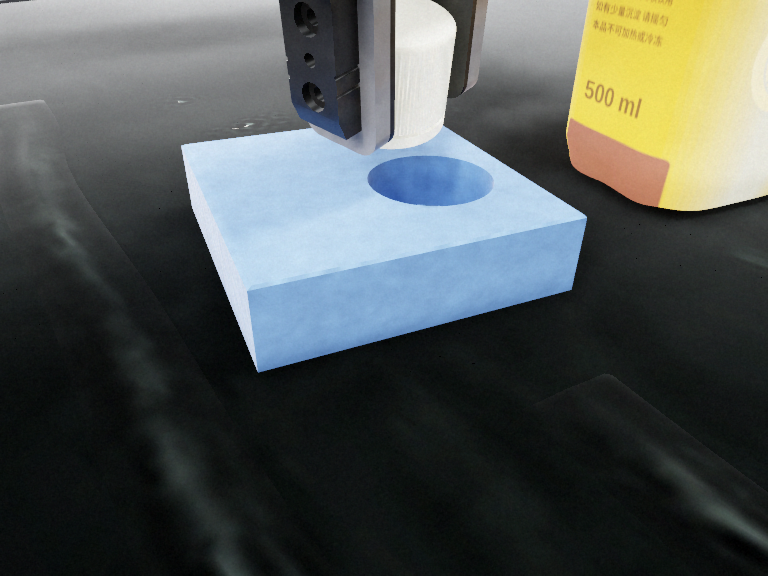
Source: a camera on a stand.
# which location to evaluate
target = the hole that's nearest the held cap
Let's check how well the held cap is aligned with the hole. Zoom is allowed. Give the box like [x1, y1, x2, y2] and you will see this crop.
[220, 0, 600, 380]
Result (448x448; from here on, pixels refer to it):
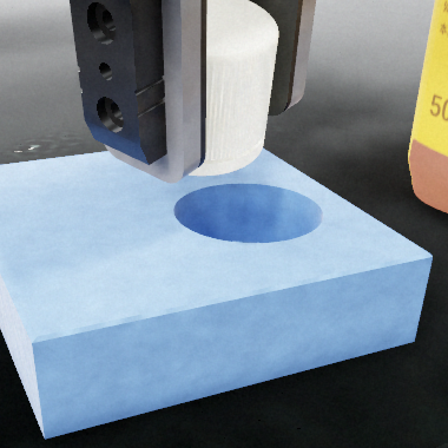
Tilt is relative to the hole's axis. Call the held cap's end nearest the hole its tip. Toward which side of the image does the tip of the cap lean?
Left
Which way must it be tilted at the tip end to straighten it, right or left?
right
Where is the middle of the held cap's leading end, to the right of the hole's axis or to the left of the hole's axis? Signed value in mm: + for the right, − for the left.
-11.7
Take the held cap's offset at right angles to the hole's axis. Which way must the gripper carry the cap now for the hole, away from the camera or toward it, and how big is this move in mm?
Toward the camera, 8.7 mm.
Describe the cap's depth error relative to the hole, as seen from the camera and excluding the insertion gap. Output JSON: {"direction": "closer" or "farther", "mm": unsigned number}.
{"direction": "farther", "mm": 8.7}
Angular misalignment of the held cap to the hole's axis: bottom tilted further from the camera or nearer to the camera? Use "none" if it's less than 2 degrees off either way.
Further
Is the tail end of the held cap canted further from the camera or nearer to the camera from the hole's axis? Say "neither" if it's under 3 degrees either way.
Nearer
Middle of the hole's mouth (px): (248, 210)
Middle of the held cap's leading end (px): (196, 136)
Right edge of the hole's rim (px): (323, 212)
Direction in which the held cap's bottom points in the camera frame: [-0.05, 0.66, 0.75]
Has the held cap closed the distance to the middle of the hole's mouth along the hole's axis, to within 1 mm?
No
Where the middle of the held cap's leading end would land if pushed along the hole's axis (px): (195, 193)
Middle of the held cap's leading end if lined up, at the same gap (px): (251, 151)
